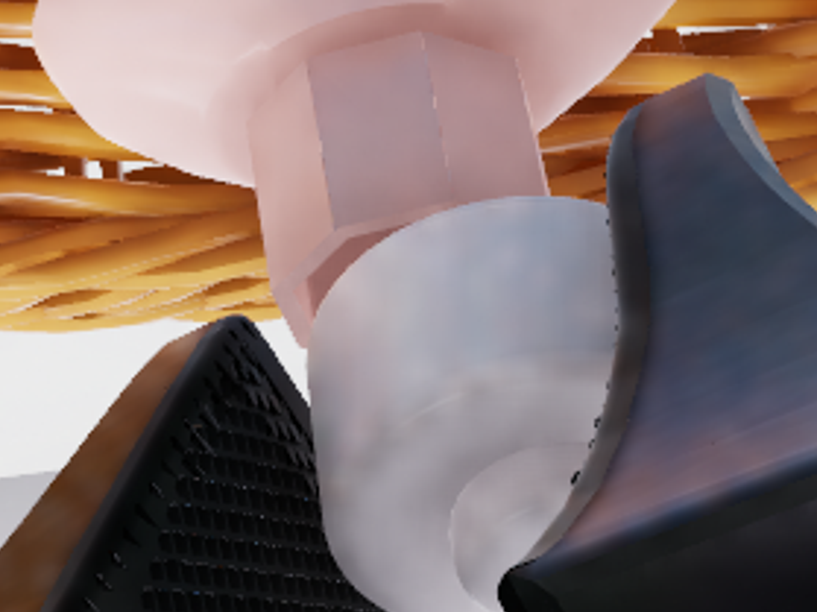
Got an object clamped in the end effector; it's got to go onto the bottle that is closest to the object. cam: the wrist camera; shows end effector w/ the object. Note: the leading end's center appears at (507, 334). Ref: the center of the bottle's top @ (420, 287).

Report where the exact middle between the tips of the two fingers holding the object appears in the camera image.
(513, 352)

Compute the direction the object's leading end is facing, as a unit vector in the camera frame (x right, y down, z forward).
[-0.07, -0.69, 0.72]

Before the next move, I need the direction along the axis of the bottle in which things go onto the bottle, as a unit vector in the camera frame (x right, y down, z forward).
[-0.12, -0.82, 0.55]

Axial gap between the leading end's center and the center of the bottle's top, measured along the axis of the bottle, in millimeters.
8.3 mm

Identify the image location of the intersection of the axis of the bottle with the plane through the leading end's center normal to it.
(440, 396)

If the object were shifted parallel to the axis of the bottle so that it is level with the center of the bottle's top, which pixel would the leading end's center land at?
(484, 223)

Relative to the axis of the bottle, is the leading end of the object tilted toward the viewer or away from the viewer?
away

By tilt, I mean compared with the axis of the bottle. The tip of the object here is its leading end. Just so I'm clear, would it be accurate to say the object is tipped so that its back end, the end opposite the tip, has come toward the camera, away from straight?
Yes

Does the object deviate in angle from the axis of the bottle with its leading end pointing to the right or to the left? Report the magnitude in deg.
right, 1°

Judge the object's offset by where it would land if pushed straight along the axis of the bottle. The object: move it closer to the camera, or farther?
Farther

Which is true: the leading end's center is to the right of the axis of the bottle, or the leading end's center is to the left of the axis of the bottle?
right
